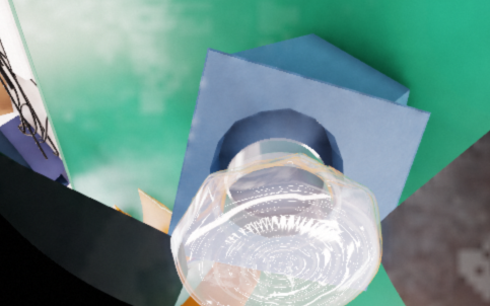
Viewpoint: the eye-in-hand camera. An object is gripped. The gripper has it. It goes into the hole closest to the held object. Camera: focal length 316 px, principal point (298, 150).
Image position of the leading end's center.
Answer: (276, 182)
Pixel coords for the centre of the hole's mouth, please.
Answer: (278, 176)
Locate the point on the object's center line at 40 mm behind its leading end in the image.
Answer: (282, 262)
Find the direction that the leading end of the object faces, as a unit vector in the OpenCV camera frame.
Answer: [-0.10, -0.51, 0.85]
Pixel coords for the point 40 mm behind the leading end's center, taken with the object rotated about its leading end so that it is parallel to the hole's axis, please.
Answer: (280, 227)
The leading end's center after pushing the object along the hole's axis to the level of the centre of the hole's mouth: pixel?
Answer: (276, 176)
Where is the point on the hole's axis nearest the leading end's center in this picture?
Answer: (278, 182)
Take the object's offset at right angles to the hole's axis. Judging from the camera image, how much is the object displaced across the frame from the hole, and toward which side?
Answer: 0.9 mm toward the left
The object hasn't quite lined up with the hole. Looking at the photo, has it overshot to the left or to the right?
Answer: It has overshot to the left.
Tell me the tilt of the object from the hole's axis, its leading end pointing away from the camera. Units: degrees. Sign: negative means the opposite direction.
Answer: -18
